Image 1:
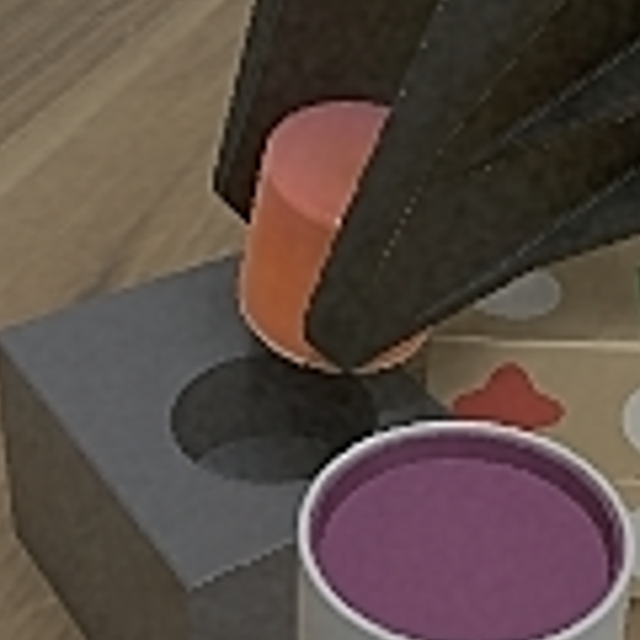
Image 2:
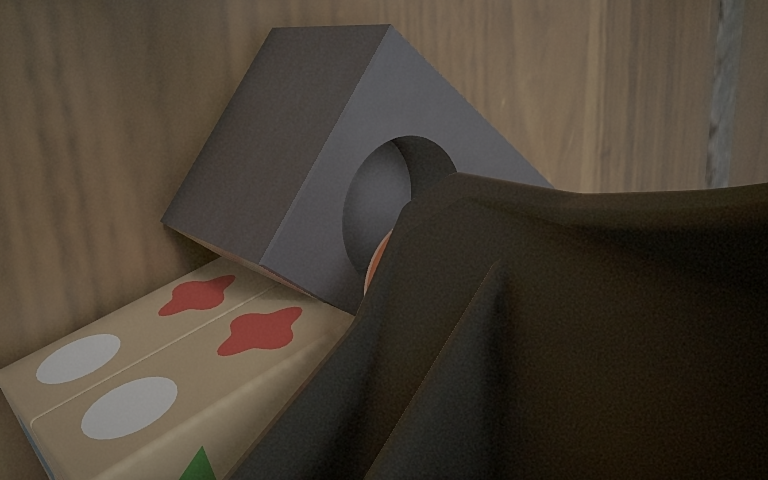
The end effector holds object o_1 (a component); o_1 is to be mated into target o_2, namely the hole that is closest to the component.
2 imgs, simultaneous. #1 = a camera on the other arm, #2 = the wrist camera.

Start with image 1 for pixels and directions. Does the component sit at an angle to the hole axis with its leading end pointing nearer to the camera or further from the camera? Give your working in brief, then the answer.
Leading end at [335, 299]
10 mm back along its center line: [348, 247]
If it were straight, that would be at [336, 238]
The difference has a component of 7.2 px nearer to the camera
At about 3.92 px/mm, that's 7.2 / 3.92 = 1.8 mm
Its tail end leans asin(1.8 / 10) = 10° that way, so its leading end points further from the camera
Answer: further

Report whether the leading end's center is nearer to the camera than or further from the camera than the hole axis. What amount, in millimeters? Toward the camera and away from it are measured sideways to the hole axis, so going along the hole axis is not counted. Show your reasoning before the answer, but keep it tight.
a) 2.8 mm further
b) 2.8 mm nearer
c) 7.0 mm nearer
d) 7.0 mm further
Image 1: leading end at [335, 299], hole at [274, 414]
Image 2: leading end at [437, 289], hole at [405, 214]
Let g be the gap along the axis, d the offset away from image 1's camera, and s the offset to the right in image 1
s ≈ 8.4 mm
In image 1 it looks 15.5 mm out along the axis: 0.78 g + 0.62 d - 0.02 s = 15.5
In image 2 it looks 10.8 mm across the axis (down is positive): 0.75 d + 0.66 s = 10.8
Solving: g = 14.5 mm, d = 7.0 mm
Answer: d

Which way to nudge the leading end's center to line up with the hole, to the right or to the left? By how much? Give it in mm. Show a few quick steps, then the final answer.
Leading end at [335, 299], hole at [274, 414]
Gap along the axis ≈ 14.4 mm
Pushed straight in, it lands at [334, 382]
Its miss has a component of 59.7 px to the right
Scale that way ≈ 7.09 px/mm
Offset = 59.7 / 7.09 = 8.4 mm
Answer: 8.4 mm left

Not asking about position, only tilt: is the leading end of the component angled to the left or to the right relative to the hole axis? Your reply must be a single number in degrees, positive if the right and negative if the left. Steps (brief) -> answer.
Leading end at [335, 299]
10 mm back along its center line: [348, 247]
If it were straight, that would be at [336, 238]
The difference has a component of 11.7 px to the right
At about 7.39 px/mm, that's 11.7 / 7.39 = 1.6 mm
Its tail end leans asin(1.6 / 10) = 9° that way, so its leading end points to the left
Answer: -9

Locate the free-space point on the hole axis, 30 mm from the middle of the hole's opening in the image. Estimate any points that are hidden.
[273, 230]

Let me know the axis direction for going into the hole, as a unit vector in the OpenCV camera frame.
[-0.04, 0.88, 0.48]

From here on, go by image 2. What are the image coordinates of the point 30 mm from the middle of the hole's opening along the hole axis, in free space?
[531, 247]

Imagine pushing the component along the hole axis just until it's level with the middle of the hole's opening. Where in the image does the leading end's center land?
[383, 269]

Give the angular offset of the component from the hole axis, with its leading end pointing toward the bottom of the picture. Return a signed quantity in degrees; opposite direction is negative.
+1

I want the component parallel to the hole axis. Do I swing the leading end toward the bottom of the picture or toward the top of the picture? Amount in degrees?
1° up
